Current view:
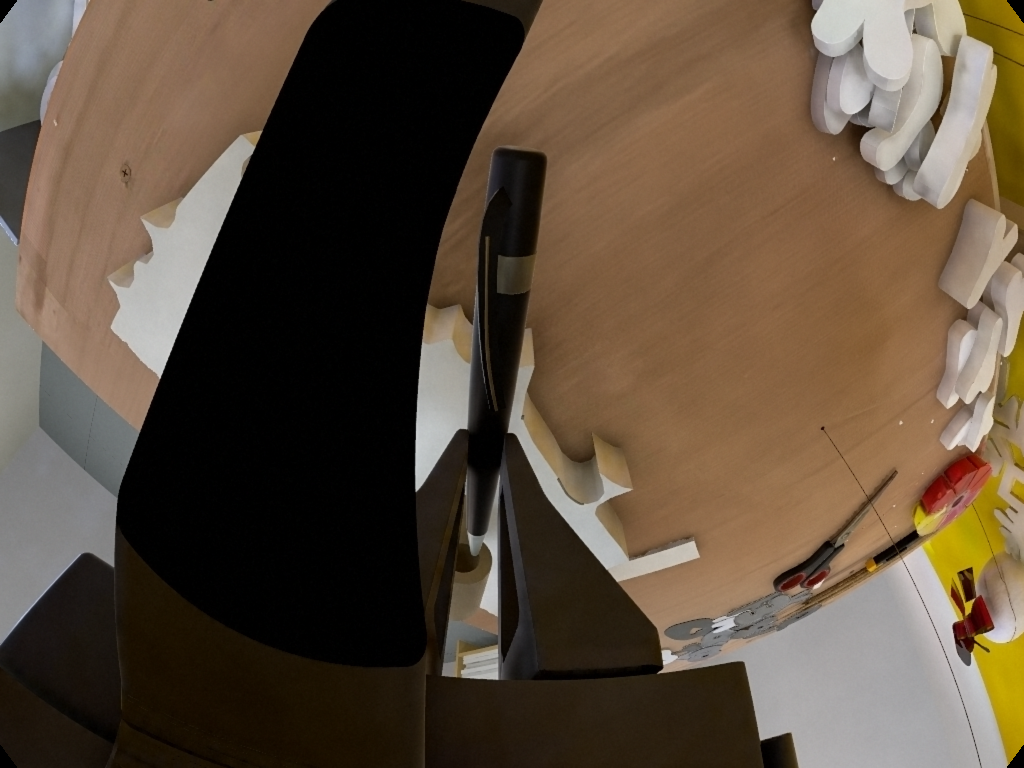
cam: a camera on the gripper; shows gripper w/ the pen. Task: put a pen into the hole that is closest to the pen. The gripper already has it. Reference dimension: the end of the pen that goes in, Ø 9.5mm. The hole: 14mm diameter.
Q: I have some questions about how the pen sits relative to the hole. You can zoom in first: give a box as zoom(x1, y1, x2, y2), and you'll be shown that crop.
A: zoom(430, 500, 530, 600)
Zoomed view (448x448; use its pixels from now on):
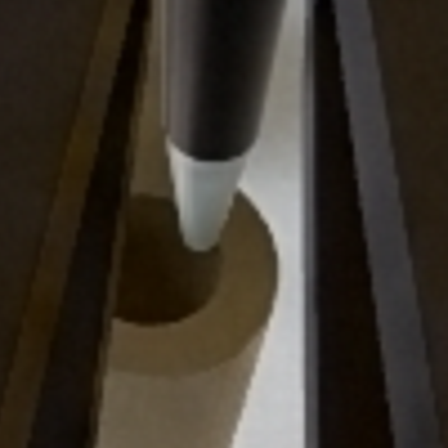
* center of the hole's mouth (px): (146, 258)
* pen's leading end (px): (199, 241)
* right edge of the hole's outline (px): (222, 274)
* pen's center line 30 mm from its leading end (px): (218, 55)
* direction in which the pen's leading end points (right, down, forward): [-0.11, 0.79, 0.60]
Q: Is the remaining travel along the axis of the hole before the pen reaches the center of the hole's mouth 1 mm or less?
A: yes
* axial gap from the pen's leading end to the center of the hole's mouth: 0 mm
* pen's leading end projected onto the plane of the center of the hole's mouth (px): (199, 244)
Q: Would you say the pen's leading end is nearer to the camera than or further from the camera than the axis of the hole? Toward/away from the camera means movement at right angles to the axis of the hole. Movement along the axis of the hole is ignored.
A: further
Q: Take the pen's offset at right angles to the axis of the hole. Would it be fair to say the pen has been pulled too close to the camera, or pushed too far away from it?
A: pushed
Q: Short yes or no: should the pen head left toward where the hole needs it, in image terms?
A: Yes
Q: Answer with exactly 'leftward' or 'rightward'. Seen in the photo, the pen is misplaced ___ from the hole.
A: rightward
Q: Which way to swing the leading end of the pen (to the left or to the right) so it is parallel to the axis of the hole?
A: left
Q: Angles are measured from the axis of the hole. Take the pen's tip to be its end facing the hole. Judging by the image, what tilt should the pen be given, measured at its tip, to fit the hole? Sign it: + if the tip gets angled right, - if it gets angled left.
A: -3.4°
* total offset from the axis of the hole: 5 mm
